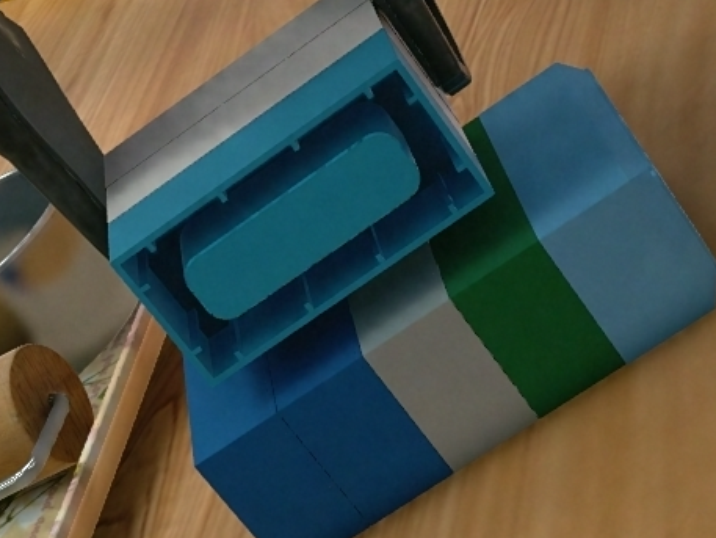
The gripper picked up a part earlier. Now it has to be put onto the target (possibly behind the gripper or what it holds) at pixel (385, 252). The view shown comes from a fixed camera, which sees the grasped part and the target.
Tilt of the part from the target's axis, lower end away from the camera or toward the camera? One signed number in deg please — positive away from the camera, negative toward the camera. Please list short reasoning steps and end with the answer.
If it were straight, the part would be seen about 67° from end-on
It's seen about 68° from end-on
Its top leans 68 - 67 = 1° away from the camera, so its lower end points toward the camera
Answer: -1
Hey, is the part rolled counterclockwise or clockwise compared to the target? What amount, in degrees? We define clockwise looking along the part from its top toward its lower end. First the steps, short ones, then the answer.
Across its lower end, its midline runs from (202, 323) to (468, 138)
Matched to the target, that would run from (202, 321) to (468, 139)
So it's rolled about 1° counterclockwise
Answer: Counterclockwise, 1°
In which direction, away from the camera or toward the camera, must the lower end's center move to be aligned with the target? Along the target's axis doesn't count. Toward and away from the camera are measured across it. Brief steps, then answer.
Lower end at (333, 232), target at (385, 252)
Gap along the axis ≈ 8.4 mm
Pushed straight on, it lands at (357, 263)
Its miss has a component of 9.1 px away from the camera
Scale that way ≈ 2.08 px/mm
Offset = 9.1 / 2.08 = 4.4 mm
Answer: Toward
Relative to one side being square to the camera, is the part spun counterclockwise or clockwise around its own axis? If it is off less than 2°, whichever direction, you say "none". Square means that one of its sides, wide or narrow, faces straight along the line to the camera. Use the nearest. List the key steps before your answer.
Across its lower end, its midline runs from (202, 323) to (468, 138)
Square to the camera, that would run from (205, 331) to (463, 132)
So it's rolled about 8° clockwise
Answer: Clockwise
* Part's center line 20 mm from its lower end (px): (274, 155)
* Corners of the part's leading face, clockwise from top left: (194, 265), (443, 90), (496, 193), (211, 388)
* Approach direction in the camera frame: [0.58, 0.70, 0.42]
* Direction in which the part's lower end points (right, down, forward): [0.58, 0.71, 0.40]
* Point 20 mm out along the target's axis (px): (328, 177)
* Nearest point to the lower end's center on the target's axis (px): (361, 221)
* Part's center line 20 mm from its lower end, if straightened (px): (275, 156)
